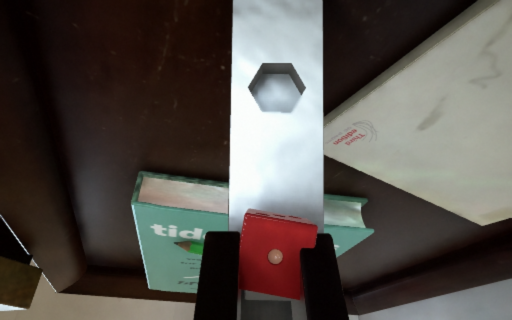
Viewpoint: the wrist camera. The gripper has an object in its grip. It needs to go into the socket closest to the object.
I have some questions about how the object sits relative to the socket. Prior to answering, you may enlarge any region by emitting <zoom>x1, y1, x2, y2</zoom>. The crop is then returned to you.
<zoom>160, 130, 350, 320</zoom>
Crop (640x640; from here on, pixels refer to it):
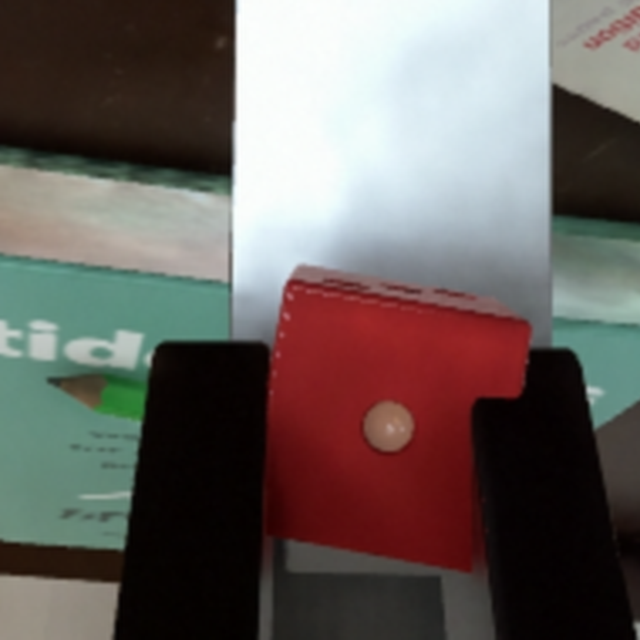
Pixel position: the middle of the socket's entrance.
(388, 467)
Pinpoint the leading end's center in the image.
(379, 383)
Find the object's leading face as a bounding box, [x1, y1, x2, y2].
[259, 262, 499, 507]
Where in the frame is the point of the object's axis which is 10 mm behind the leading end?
(385, 411)
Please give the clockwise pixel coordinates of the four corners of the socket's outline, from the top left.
(287, 361), (492, 364), (492, 576), (284, 572)
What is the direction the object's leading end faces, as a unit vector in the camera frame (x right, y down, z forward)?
[0.01, 0.08, 1.00]
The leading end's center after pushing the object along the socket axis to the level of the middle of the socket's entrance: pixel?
(376, 367)
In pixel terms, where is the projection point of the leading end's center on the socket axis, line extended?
(393, 494)
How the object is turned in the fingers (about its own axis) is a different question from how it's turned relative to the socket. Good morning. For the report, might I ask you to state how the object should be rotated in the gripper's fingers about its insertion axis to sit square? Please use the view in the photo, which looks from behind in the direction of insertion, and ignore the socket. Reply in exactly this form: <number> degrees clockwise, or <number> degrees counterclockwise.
10 degrees counterclockwise
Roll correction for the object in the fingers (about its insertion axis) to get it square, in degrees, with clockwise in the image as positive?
-10°
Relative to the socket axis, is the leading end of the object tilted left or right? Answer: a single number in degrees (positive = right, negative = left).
0
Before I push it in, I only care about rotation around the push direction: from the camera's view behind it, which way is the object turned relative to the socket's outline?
Clockwise
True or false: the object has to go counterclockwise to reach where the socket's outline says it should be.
True.
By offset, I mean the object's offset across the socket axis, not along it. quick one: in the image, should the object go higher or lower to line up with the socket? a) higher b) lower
b
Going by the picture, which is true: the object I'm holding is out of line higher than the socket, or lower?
higher
